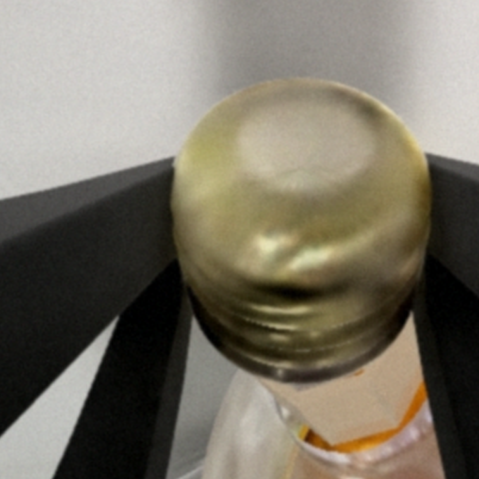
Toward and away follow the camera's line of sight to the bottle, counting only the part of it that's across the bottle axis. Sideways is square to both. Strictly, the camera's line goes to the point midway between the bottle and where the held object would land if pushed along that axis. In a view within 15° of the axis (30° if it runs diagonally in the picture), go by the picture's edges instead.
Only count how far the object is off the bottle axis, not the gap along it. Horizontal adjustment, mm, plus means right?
-1 mm
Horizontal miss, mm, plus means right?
1 mm
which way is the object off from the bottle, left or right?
right
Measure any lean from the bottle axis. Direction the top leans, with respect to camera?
Toward the camera.
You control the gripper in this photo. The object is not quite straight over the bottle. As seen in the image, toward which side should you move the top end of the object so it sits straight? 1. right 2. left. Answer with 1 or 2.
2
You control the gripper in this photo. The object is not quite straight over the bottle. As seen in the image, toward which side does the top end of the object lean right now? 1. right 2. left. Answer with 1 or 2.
1
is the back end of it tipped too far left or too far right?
right
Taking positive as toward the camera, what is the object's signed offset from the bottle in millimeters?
-2 mm
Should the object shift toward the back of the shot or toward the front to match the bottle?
Toward the front
